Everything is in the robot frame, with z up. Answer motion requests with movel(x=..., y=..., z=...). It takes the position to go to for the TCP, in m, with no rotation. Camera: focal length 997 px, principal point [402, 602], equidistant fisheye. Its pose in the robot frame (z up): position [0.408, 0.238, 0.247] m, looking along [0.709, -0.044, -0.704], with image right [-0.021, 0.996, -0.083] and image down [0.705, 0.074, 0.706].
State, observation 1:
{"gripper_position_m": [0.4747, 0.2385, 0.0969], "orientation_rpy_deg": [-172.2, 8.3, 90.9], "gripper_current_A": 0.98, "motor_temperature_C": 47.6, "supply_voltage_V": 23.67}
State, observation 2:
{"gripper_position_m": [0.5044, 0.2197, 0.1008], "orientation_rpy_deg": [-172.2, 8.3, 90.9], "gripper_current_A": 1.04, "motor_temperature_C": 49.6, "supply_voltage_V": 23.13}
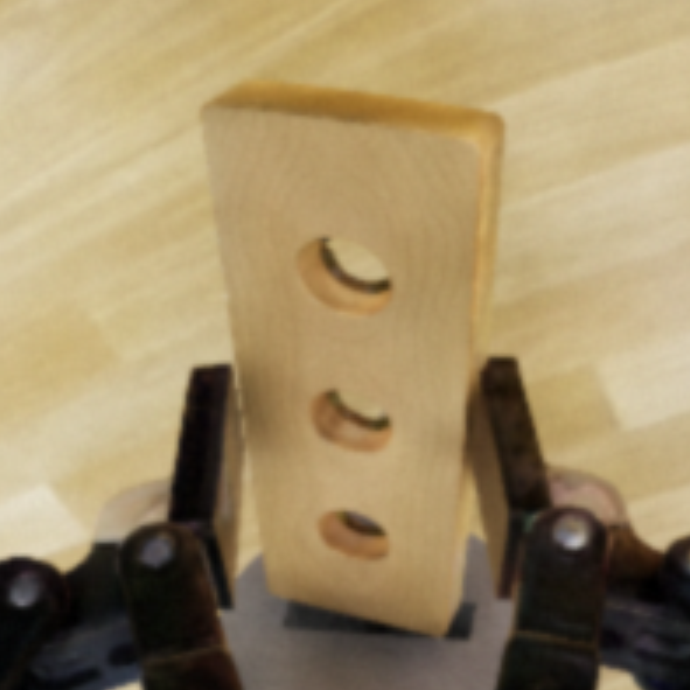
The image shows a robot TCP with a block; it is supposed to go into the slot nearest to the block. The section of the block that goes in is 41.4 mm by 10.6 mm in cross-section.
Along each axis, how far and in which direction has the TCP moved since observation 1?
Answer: [0.0297, -0.0188, 0.0039]
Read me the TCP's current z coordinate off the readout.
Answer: 0.1008 m
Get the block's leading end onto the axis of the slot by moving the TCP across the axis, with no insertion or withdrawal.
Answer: movel(x=0.5044, y=0.2227, z=0.0999)
